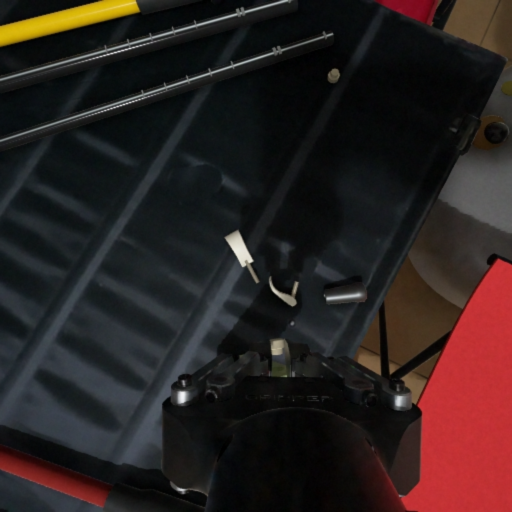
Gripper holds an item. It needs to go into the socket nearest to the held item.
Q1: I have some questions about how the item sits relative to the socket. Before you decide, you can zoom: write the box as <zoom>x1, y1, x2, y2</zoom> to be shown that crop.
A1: <zoom>230, 300, 330, 400</zoom>
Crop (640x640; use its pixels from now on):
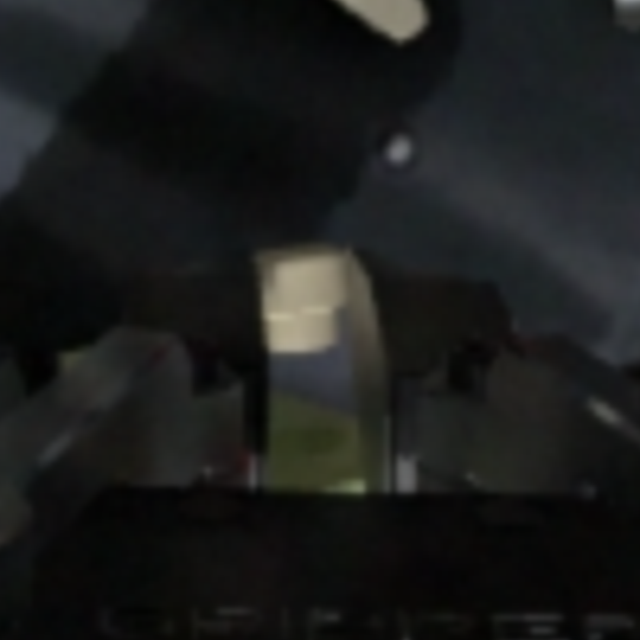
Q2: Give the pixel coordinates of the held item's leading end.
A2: [303, 345]
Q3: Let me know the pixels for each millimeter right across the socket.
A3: 8.7
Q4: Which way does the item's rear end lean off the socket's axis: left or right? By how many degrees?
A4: Right, 1°
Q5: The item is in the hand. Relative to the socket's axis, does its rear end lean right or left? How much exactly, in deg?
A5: Right, 1°
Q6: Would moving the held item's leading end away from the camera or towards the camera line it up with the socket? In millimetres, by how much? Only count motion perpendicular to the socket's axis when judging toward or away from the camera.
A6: Unclear from this view: probably between 4.0 mm away and 17.0 mm away. A closer look or another angle would help.
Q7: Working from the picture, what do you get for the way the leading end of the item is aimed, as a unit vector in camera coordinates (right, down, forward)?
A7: [0.11, 0.98, -0.15]
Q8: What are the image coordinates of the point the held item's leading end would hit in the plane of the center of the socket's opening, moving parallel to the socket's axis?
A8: [318, 458]
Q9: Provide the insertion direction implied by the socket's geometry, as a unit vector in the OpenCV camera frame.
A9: [0.12, 0.99, -0.12]
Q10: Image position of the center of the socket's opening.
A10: [292, 443]
